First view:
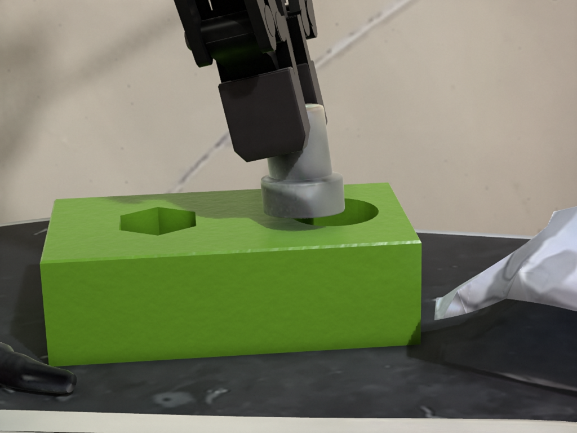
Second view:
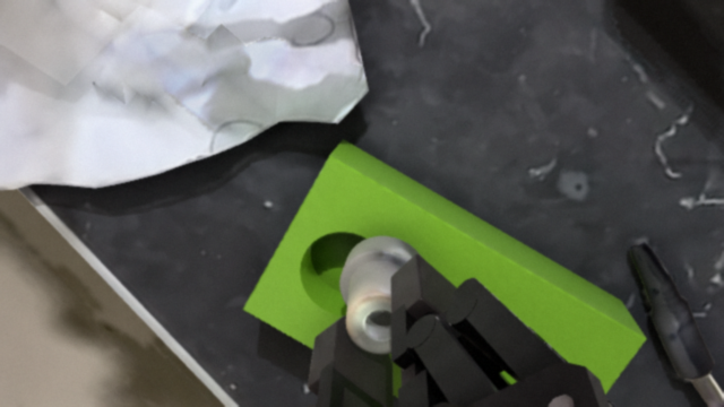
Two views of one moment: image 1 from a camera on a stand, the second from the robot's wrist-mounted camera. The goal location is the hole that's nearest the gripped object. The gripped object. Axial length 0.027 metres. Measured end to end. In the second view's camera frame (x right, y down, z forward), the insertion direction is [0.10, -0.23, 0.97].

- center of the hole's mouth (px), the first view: (333, 211)
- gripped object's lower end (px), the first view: (304, 211)
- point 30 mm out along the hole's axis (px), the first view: (332, 97)
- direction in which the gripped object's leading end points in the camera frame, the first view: [0.04, 0.98, 0.18]
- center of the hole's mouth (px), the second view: (344, 274)
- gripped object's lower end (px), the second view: (386, 272)
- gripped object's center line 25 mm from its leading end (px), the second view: (369, 323)
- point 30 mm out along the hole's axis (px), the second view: (327, 320)
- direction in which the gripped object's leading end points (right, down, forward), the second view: [0.17, -0.35, 0.92]
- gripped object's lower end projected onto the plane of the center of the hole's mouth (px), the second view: (386, 269)
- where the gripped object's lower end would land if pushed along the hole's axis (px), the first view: (304, 222)

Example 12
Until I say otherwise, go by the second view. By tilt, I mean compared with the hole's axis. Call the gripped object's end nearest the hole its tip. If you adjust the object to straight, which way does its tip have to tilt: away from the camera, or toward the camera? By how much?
Away from the camera, 8 degrees

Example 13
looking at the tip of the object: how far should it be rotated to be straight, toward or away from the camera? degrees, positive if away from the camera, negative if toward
+8°

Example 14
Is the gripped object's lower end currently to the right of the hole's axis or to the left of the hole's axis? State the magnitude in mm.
right, 9.8 mm

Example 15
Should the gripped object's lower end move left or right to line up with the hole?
left

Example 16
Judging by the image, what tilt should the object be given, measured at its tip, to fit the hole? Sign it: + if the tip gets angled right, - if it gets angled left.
-2°

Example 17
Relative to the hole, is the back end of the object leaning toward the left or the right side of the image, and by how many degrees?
Toward the left side, 2 degrees

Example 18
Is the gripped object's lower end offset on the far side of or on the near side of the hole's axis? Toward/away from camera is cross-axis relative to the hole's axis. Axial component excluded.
near side

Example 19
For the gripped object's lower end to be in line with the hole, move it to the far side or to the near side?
far side

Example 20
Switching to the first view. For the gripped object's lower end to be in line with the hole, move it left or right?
right

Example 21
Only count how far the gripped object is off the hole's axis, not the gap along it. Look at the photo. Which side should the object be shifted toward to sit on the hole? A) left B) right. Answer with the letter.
B
